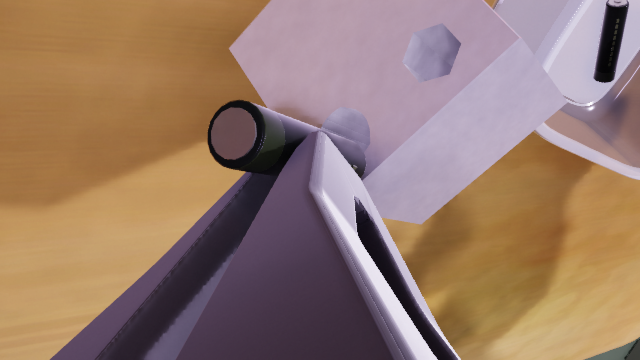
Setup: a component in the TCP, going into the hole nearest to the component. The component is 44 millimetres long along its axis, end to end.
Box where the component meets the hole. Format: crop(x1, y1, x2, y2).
crop(200, 70, 430, 300)
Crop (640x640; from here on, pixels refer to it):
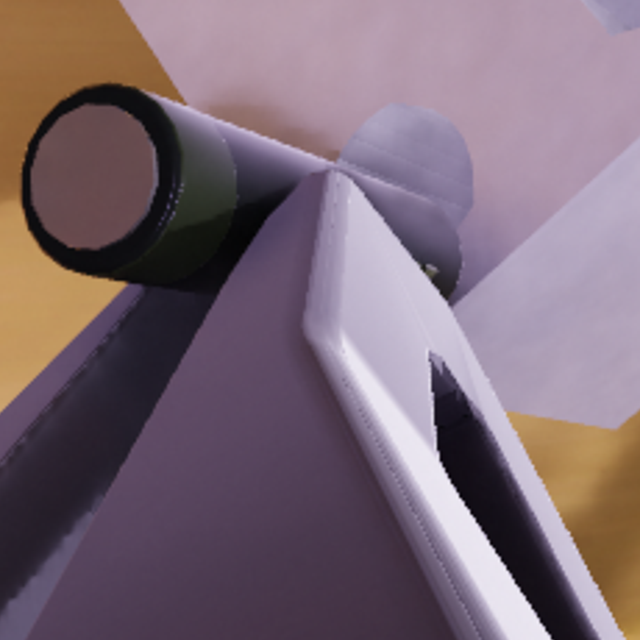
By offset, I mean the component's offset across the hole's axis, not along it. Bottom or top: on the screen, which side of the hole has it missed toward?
bottom
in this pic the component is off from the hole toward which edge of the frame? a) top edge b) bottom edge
b
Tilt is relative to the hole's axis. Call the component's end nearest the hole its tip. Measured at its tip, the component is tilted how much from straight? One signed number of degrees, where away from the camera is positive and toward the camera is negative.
+8°
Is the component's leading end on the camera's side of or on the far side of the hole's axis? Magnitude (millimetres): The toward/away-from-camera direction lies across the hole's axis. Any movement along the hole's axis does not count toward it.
4.0 mm to the camera's side
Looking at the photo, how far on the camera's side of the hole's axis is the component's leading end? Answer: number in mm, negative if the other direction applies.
4.0
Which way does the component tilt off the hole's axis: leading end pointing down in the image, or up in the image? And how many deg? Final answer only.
0°
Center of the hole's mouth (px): (401, 184)
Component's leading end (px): (408, 262)
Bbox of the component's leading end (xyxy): [350, 199, 468, 326]
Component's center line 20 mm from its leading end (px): (292, 231)
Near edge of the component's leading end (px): (465, 283)
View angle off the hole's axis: 32°
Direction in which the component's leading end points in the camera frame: [0.42, 0.08, 0.90]
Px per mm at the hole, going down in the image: 12.7
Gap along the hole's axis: 1.6 mm
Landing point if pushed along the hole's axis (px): (418, 265)
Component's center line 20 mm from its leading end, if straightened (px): (259, 216)
